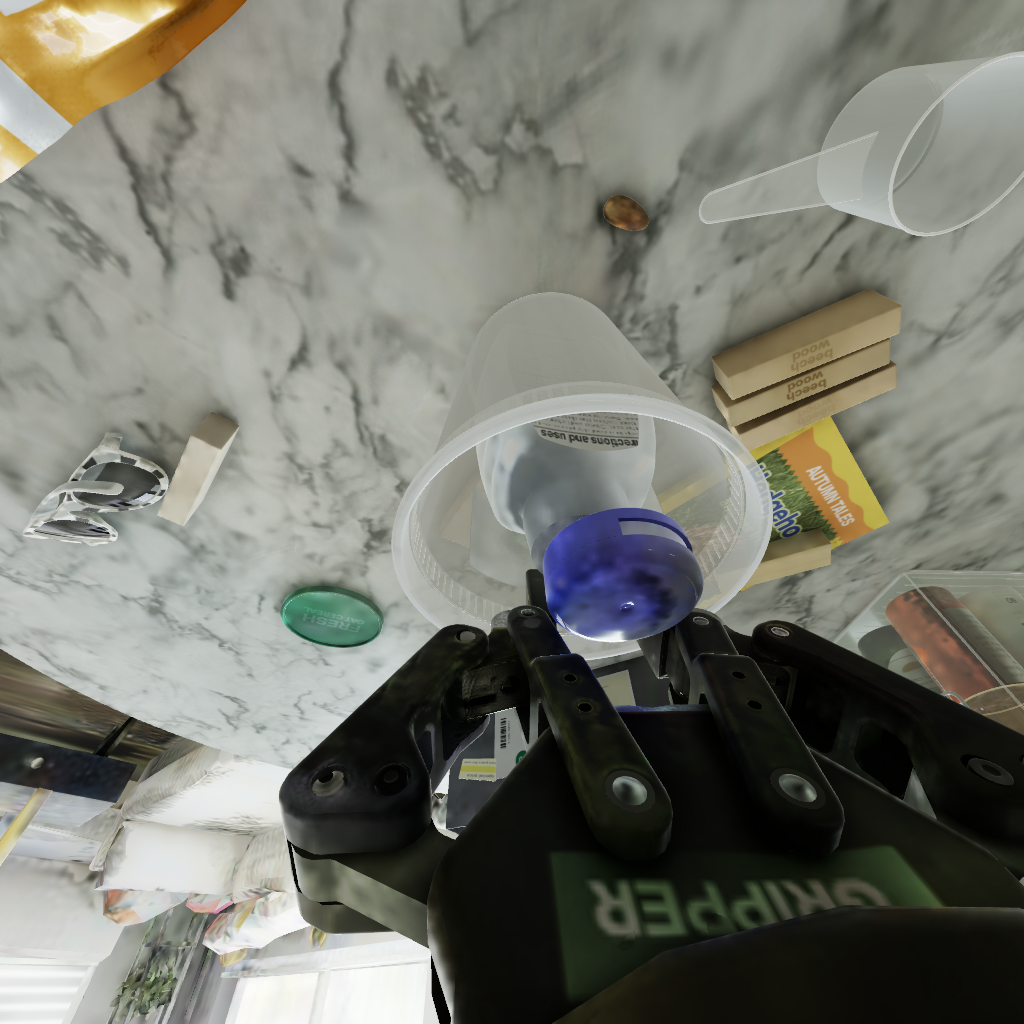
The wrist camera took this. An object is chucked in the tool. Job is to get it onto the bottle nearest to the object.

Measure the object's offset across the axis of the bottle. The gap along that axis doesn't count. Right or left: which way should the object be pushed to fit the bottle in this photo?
It should be pushed to the left.
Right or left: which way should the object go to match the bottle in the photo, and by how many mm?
Left, 8.5 mm
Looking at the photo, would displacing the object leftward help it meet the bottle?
Yes
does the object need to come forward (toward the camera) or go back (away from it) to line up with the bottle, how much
back, 2.8 mm
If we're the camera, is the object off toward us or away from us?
toward us
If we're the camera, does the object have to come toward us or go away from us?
away from us
